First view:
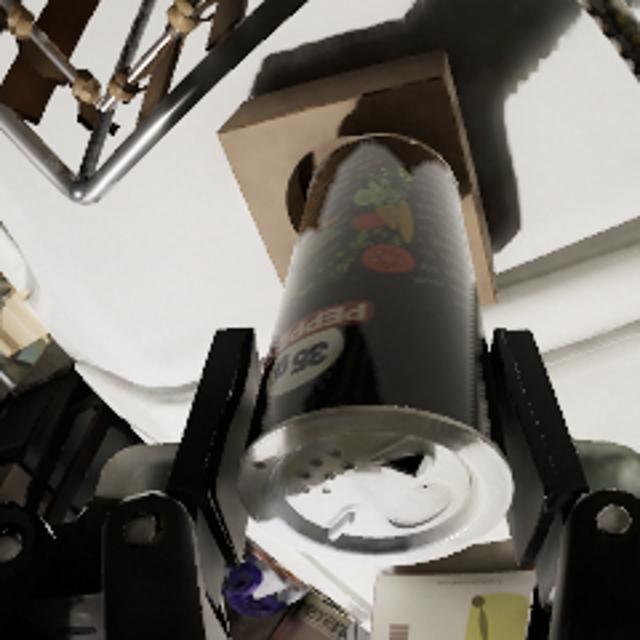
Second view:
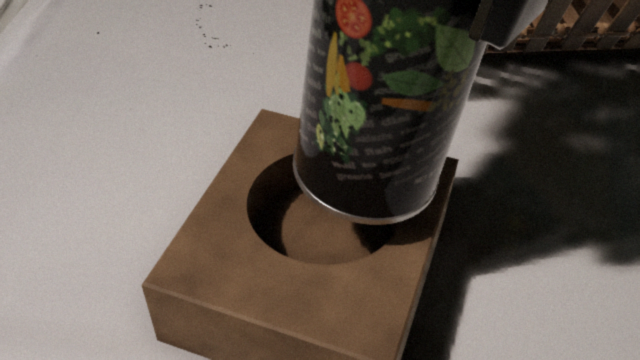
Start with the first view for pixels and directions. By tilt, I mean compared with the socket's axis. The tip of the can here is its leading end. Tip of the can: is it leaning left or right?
Left.

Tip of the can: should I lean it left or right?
Right.

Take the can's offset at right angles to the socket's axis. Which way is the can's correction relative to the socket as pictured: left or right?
Left

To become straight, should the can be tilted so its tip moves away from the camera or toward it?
It should be tilted so its tip moves toward the camera.

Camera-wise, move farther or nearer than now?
Farther

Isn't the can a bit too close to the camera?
Yes

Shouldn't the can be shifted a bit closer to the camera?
No
